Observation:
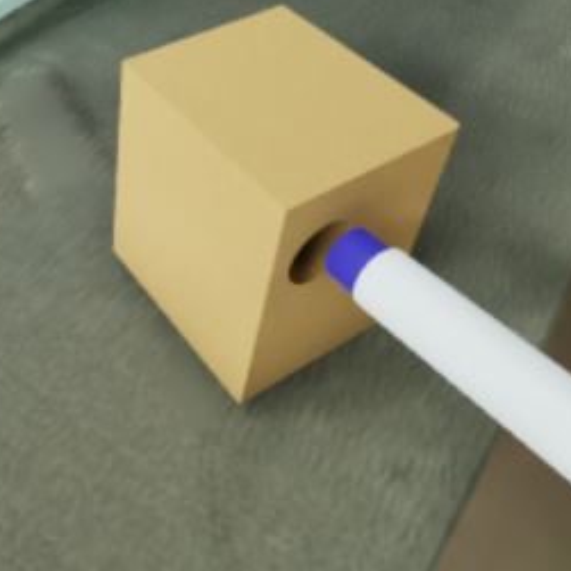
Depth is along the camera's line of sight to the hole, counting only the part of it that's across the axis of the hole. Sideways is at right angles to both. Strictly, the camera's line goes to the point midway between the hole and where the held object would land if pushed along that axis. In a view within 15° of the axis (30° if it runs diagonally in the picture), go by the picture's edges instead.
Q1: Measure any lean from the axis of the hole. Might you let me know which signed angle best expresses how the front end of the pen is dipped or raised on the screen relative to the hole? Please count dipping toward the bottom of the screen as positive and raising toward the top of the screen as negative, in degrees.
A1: +4°
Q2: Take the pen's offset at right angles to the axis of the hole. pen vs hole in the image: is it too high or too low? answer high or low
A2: high
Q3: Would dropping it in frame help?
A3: Yes
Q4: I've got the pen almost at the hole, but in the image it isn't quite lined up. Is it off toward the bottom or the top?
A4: top
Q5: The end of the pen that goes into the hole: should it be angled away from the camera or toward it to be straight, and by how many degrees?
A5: Toward the camera, 6°
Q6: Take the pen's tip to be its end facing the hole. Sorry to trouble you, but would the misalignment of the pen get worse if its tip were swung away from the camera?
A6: Yes
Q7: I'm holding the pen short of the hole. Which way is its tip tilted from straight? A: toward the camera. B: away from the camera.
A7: B
